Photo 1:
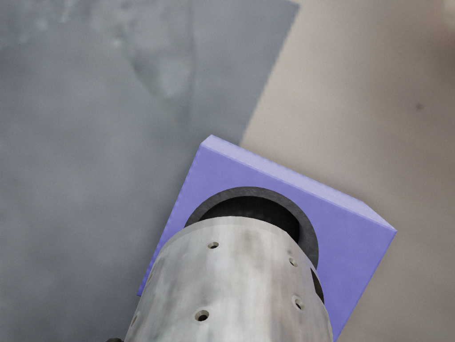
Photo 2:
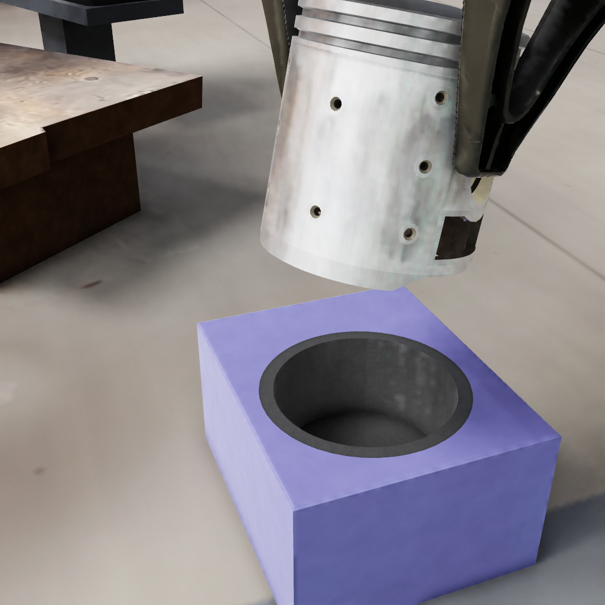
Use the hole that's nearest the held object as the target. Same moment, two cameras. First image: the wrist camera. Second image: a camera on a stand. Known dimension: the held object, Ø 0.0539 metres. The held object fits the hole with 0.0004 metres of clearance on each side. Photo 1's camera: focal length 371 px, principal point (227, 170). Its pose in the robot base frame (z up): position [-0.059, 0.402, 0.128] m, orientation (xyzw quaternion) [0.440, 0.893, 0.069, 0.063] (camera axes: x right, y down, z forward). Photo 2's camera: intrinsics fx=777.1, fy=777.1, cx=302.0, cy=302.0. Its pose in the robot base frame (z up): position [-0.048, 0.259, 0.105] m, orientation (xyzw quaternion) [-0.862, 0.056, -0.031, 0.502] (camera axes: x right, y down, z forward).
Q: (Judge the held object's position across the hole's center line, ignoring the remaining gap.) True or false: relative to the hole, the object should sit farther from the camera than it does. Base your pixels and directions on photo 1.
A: True
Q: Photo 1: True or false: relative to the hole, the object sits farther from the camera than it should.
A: False
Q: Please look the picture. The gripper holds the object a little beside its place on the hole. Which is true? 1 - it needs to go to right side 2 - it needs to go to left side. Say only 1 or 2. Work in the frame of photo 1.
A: 1
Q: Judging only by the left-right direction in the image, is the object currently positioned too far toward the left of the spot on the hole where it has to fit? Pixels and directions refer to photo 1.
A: Yes
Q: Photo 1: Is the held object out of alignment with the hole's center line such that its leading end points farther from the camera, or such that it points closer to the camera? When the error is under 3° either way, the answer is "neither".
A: closer
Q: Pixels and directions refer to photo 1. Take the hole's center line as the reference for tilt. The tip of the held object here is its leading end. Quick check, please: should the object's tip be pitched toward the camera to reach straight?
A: No
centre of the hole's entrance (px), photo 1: (248, 254)
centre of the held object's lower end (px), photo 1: (234, 288)
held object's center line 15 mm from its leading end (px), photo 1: (231, 325)
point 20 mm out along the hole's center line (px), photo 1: (248, 274)
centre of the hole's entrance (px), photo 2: (365, 387)
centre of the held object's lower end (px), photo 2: (363, 254)
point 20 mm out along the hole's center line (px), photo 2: (367, 330)
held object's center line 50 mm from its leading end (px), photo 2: (405, 53)
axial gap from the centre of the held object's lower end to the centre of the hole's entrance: 49 mm
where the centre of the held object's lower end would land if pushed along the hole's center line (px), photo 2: (356, 406)
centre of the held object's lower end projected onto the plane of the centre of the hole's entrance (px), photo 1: (237, 235)
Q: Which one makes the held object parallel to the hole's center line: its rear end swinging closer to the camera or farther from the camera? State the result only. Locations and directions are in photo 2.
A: closer
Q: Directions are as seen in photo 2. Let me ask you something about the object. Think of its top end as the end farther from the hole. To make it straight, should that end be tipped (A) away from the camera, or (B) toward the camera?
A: B
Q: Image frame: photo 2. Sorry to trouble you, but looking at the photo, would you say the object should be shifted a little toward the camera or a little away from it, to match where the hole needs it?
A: away
